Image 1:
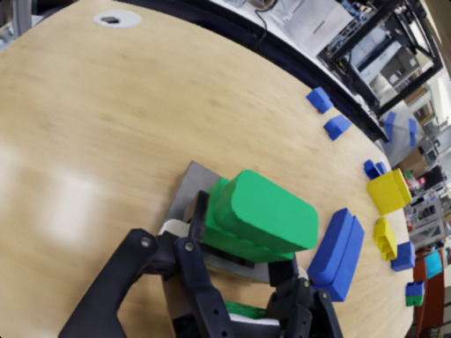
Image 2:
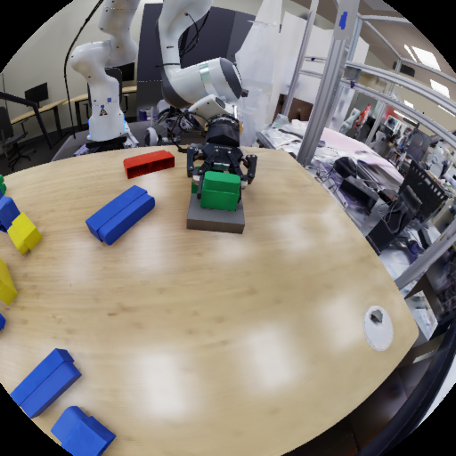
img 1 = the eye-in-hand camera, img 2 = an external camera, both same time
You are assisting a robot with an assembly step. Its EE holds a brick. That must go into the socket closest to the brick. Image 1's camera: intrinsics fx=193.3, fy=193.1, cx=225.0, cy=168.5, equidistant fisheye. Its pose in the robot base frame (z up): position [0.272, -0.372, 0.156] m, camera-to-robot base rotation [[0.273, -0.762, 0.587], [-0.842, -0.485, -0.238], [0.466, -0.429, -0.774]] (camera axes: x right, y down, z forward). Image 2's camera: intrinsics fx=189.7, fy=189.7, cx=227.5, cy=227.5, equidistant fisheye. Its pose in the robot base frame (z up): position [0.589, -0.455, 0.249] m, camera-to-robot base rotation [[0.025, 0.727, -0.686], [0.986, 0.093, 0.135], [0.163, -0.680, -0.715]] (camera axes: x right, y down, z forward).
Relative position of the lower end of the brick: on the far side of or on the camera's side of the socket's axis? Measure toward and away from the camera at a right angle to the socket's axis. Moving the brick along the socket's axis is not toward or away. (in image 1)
far side
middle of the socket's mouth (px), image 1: (224, 236)
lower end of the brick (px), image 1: (230, 232)
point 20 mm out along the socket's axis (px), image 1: (238, 232)
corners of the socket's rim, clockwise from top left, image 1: (194, 199), (262, 232), (253, 269), (177, 239)
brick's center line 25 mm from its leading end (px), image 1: (248, 225)
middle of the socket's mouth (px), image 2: (218, 203)
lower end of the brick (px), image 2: (217, 203)
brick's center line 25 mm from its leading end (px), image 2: (219, 192)
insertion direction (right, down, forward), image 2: [-0.16, 0.68, 0.71]
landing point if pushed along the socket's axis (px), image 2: (217, 205)
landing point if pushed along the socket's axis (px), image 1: (228, 232)
